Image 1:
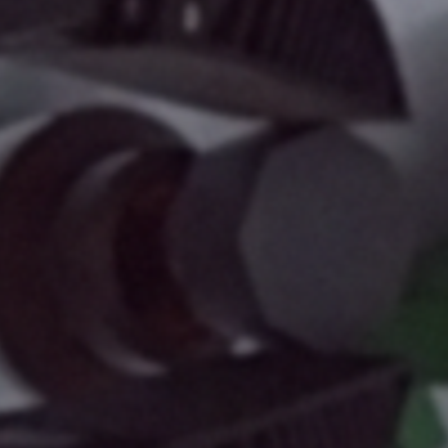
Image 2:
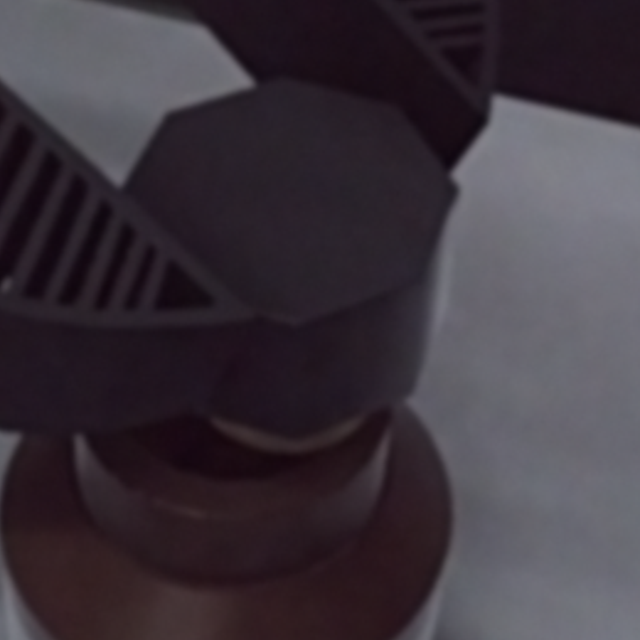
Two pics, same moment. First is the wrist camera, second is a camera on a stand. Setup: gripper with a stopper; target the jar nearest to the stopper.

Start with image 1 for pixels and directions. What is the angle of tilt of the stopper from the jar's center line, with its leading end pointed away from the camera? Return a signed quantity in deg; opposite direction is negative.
1

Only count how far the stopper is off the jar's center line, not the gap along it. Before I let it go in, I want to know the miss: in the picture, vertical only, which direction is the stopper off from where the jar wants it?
Up

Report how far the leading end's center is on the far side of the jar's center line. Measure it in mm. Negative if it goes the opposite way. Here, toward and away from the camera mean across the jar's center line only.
5

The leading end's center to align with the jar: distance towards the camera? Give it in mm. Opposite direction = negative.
5

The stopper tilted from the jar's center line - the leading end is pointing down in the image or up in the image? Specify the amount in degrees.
up, 4 degrees

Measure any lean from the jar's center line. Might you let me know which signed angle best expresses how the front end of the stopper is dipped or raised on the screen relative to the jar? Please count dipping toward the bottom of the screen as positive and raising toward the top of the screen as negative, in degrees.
-4°
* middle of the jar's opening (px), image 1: (181, 257)
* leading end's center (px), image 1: (215, 237)
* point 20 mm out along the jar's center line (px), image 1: (256, 249)
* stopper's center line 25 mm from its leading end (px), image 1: (314, 238)
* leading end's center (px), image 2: (288, 379)
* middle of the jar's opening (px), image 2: (235, 386)
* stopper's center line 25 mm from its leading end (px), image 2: (289, 219)
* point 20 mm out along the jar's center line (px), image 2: (241, 256)
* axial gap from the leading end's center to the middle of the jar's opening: 3 mm
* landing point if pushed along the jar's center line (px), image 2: (287, 395)
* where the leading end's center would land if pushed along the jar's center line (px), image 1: (206, 238)

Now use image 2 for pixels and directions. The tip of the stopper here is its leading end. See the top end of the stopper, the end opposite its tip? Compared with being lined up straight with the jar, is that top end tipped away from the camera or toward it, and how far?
Toward the camera, 3 degrees.

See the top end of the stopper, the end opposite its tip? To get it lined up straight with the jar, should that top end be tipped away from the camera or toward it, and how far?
Away from the camera, 3 degrees.
